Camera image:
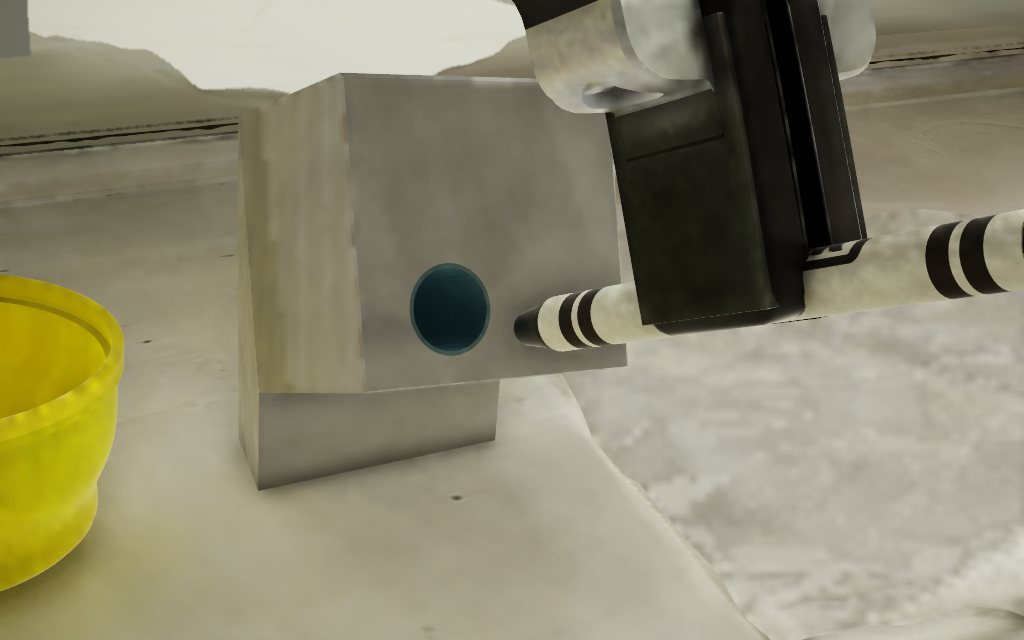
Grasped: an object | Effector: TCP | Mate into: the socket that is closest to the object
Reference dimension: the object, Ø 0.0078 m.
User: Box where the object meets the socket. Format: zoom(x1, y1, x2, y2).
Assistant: zoom(340, 210, 650, 520)
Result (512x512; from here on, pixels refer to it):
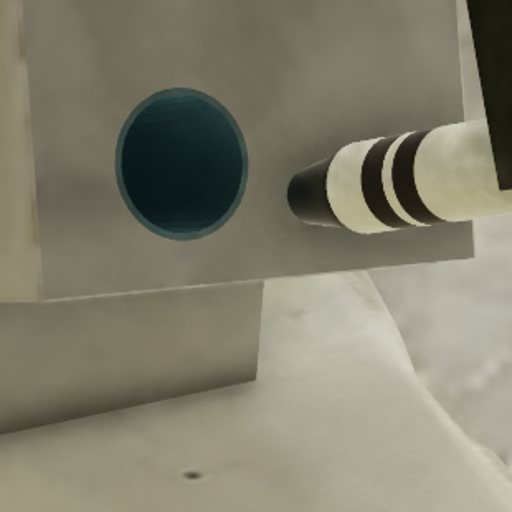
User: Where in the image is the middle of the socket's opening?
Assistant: [182, 164]
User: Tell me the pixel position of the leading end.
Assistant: [303, 197]
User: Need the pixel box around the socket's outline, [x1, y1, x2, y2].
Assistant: [121, 94, 242, 233]
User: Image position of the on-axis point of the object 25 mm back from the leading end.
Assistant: [487, 167]
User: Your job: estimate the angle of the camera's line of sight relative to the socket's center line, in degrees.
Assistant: 30 degrees
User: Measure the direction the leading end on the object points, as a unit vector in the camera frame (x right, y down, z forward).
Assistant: [-0.58, 0.10, 0.81]
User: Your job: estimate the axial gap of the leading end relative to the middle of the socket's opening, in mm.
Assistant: 11 mm
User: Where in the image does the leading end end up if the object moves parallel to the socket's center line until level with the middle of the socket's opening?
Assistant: [241, 201]
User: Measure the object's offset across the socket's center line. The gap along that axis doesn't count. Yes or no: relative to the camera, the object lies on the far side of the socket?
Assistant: Yes
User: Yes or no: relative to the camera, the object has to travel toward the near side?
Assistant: Yes
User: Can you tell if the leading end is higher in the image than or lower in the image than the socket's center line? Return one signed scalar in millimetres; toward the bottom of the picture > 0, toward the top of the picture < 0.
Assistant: +4
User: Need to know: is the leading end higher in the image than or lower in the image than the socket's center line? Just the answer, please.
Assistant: Lower
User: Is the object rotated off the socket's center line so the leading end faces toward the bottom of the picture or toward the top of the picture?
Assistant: Down
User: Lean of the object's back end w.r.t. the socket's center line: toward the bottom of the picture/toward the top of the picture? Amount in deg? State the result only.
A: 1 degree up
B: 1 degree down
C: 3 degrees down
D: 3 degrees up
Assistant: D
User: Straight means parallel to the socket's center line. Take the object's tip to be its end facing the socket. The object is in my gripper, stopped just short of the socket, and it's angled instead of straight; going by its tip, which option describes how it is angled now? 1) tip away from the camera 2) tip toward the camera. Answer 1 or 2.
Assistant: 2
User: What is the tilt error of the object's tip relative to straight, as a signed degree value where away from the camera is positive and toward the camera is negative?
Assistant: -4°
